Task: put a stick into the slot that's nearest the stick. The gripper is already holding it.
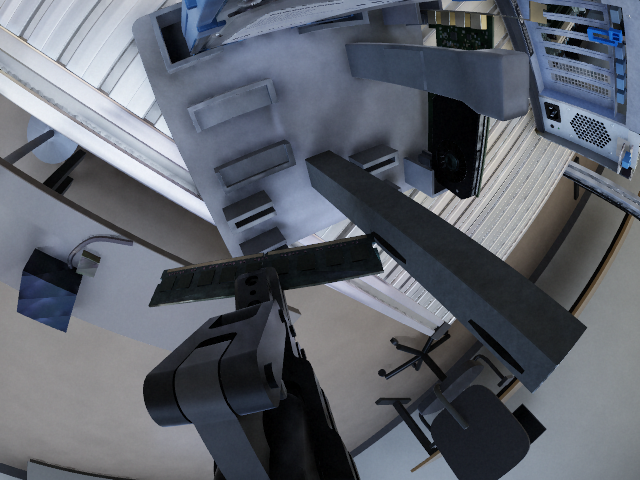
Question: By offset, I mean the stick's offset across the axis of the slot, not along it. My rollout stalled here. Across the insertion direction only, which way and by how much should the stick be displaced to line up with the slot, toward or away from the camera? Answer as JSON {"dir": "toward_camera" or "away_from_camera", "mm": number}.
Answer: {"dir": "away_from_camera", "mm": 4.0}
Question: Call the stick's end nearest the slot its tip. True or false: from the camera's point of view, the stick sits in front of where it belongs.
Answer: True
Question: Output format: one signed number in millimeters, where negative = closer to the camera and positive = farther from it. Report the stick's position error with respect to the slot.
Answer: -4.0
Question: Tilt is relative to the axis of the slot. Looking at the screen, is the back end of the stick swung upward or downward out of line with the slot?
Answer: upward
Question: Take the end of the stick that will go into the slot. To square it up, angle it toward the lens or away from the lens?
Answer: Away from the lens
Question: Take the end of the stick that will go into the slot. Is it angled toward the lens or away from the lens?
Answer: Toward the lens
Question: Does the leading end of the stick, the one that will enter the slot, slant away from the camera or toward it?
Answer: toward
